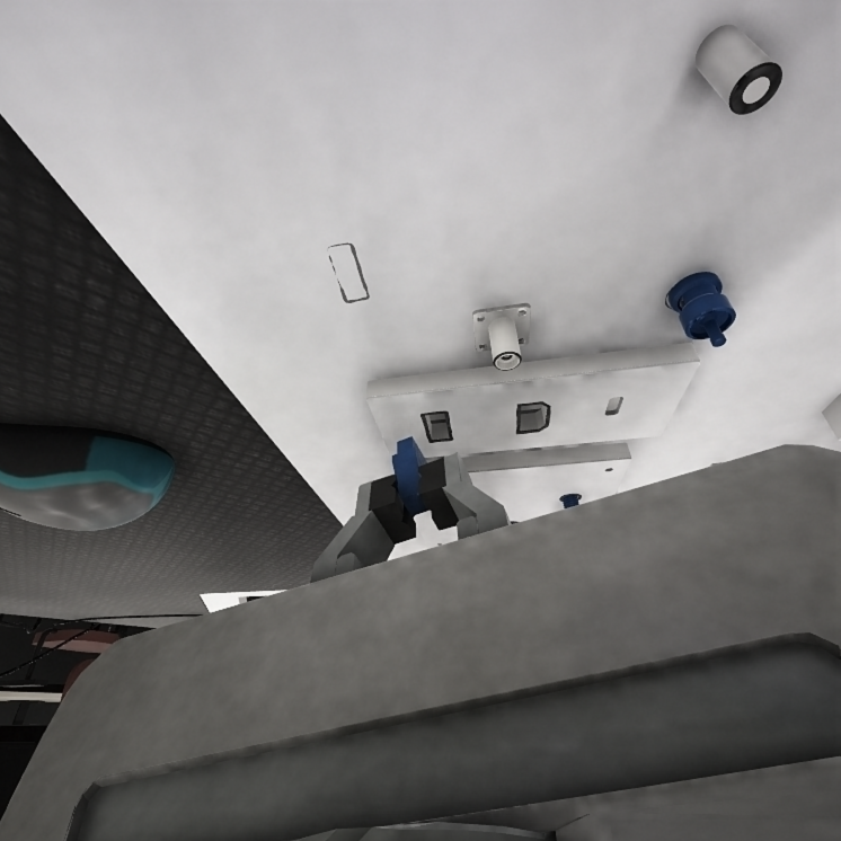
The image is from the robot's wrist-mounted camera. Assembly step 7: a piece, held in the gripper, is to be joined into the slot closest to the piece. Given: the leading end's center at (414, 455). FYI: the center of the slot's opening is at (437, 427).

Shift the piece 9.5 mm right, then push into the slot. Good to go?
No. Swing the piece's rear end 2° left and 21° away from the camera, pivoting on its leading end. Roll it 14° clockwise, as seen from its rear end. Then make that move, and slide it straight in.
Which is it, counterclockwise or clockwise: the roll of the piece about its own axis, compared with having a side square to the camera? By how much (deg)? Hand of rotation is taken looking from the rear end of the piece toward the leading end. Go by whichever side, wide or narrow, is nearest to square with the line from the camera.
Counterclockwise, 22°
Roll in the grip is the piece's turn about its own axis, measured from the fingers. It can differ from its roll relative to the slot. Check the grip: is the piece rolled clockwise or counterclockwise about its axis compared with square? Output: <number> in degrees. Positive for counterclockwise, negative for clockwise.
+1
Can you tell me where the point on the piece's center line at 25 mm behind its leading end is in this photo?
(417, 503)
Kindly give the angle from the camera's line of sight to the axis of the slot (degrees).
57°
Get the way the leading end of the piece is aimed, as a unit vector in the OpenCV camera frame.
[-0.03, -0.60, 0.80]
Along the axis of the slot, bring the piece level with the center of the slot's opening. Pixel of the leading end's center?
(414, 428)
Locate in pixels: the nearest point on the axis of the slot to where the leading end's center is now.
(439, 454)
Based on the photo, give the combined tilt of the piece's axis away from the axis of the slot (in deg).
21°
